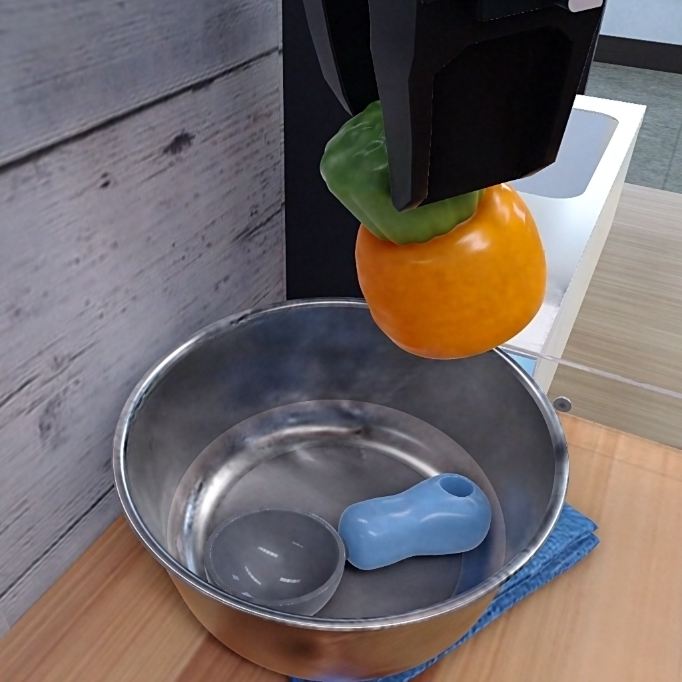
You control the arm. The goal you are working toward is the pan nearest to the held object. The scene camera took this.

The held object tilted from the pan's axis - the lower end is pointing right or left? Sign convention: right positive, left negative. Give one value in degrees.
+22

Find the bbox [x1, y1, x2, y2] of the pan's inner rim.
[125, 305, 558, 616]

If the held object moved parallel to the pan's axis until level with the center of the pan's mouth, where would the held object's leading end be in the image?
(442, 431)

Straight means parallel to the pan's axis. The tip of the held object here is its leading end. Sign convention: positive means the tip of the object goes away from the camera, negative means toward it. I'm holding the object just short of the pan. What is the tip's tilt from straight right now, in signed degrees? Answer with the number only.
12

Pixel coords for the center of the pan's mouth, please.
(343, 422)

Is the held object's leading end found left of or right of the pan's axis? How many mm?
right, 25 mm

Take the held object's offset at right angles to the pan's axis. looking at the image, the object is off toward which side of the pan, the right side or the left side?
the right side

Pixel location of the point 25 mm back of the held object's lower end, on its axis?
(432, 216)

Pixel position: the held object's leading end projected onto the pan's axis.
(349, 293)

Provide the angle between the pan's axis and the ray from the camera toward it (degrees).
47°

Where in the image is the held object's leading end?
(463, 303)

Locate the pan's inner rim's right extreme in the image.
(559, 447)

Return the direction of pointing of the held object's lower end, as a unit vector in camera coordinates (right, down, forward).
[0.36, 0.65, 0.66]

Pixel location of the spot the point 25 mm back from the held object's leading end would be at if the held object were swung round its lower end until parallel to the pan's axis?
(480, 199)

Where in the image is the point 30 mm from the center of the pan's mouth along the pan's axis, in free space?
(347, 328)
